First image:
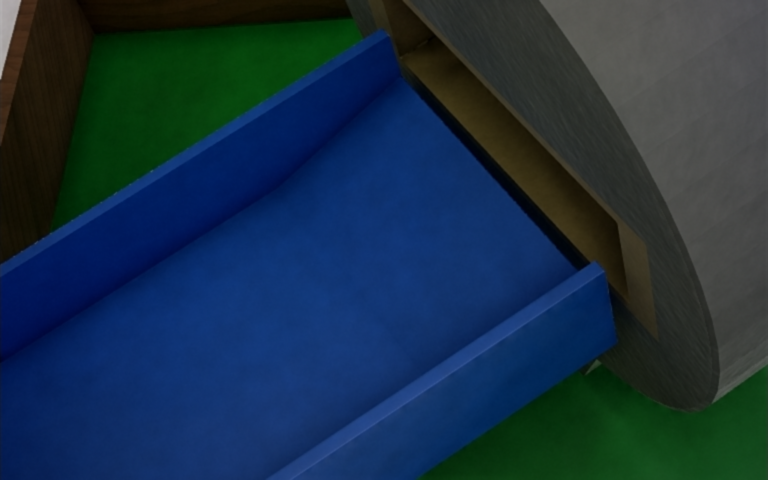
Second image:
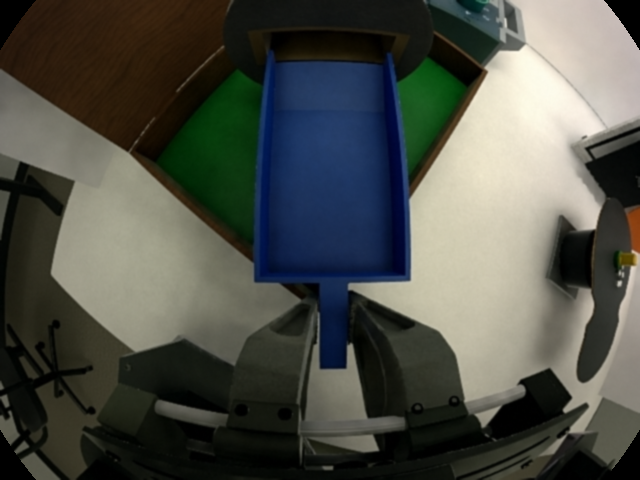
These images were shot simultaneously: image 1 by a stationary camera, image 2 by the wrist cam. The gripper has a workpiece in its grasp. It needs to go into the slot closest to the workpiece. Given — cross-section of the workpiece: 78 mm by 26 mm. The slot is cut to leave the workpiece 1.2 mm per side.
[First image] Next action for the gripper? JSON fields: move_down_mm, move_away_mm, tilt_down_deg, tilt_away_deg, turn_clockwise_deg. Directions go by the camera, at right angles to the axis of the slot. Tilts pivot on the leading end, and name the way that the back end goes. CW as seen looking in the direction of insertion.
{"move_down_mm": -7.7, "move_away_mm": -9.6, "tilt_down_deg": 1, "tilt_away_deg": 0, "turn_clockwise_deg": 1}
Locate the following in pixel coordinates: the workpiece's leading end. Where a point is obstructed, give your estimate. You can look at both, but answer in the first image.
(496, 179)
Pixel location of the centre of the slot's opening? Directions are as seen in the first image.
(497, 131)
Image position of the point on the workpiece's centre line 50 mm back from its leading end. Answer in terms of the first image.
(286, 314)
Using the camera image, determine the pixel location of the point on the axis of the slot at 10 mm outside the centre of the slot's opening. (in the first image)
(455, 159)
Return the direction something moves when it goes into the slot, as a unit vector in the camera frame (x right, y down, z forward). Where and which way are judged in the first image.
[0.82, -0.55, 0.16]
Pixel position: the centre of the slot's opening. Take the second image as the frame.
(328, 45)
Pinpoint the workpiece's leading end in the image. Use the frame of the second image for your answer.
(329, 61)
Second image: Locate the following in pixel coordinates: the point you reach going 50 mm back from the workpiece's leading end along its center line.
(330, 122)
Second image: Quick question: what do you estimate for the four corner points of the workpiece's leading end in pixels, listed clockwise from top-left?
(268, 50), (391, 53), (382, 76), (273, 74)
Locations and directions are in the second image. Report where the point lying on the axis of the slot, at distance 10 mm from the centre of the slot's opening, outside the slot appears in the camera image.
(329, 56)
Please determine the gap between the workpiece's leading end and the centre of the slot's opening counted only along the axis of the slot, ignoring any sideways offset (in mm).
3 mm
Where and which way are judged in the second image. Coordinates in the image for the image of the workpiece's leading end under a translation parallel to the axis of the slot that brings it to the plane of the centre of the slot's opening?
(329, 57)
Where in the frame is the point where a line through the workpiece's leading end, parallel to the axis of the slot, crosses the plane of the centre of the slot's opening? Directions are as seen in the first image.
(508, 170)
